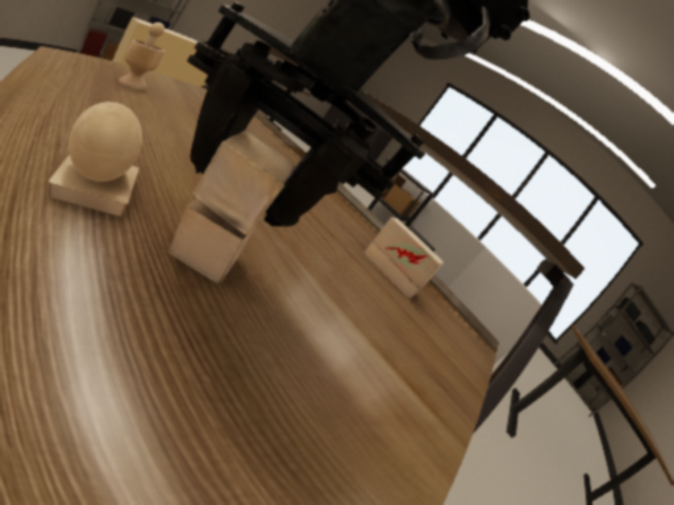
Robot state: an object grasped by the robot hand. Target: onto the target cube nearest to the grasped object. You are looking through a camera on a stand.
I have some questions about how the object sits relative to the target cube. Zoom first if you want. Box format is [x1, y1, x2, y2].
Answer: [150, 120, 310, 280]
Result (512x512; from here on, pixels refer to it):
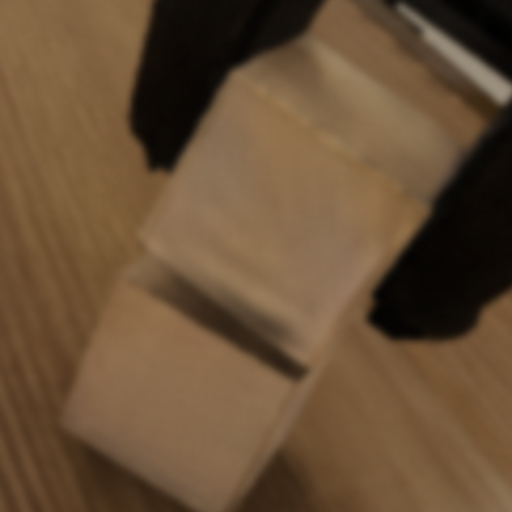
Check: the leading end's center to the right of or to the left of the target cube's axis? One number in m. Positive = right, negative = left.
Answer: 0.000
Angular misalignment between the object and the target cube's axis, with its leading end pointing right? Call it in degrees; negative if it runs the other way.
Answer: -5
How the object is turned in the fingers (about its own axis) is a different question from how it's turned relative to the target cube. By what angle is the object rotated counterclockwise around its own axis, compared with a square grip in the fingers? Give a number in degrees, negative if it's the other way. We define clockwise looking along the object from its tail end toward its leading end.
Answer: -2
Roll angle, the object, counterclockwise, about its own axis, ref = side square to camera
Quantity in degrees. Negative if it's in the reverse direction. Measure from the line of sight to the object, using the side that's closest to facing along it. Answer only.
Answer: -7
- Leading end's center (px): (259, 264)
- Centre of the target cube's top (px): (244, 292)
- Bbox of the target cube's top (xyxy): [116, 216, 356, 384]
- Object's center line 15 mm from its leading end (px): (310, 186)
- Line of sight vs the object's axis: 60°
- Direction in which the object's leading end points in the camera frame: [-0.63, 0.65, 0.43]
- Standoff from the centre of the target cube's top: 0.005 m
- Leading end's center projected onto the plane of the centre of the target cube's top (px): (244, 293)
